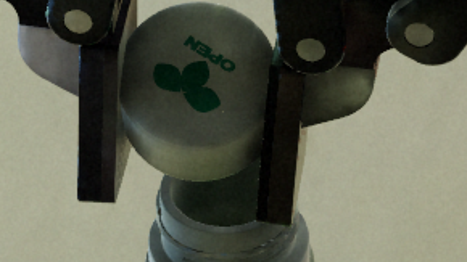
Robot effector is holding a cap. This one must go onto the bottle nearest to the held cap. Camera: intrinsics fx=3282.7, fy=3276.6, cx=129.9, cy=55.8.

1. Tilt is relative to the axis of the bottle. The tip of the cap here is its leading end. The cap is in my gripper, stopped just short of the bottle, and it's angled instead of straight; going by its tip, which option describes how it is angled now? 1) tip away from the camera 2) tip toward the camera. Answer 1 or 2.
1

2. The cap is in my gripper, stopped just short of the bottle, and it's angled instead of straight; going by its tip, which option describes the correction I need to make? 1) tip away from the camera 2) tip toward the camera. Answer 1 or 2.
2

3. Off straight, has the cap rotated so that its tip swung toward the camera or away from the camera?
Away from the camera

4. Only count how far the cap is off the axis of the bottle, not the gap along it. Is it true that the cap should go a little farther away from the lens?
No

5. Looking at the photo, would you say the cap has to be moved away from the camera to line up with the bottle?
No

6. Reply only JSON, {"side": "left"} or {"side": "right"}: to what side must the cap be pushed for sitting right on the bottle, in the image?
{"side": "right"}
